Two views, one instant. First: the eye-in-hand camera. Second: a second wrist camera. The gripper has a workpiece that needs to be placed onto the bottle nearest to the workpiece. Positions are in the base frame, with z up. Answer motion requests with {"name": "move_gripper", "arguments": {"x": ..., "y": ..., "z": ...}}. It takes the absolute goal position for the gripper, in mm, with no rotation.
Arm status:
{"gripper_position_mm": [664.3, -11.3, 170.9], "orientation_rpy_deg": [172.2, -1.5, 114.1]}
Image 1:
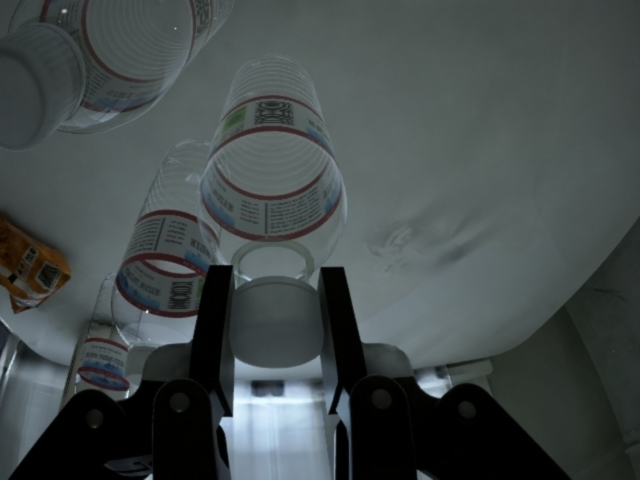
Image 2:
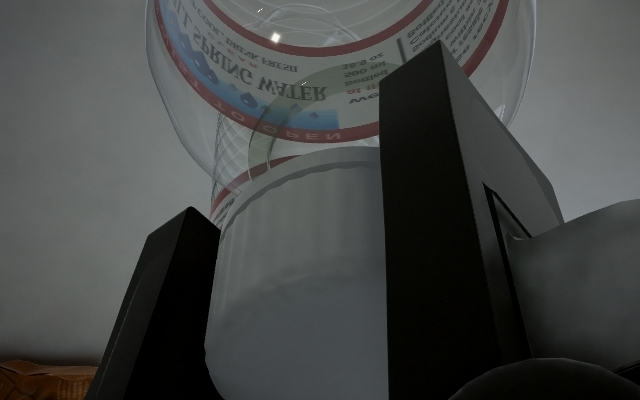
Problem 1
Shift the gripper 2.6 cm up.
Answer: {"name": "move_gripper", "arguments": {"x": 664.3, "y": -11.3, "z": 196.9}}
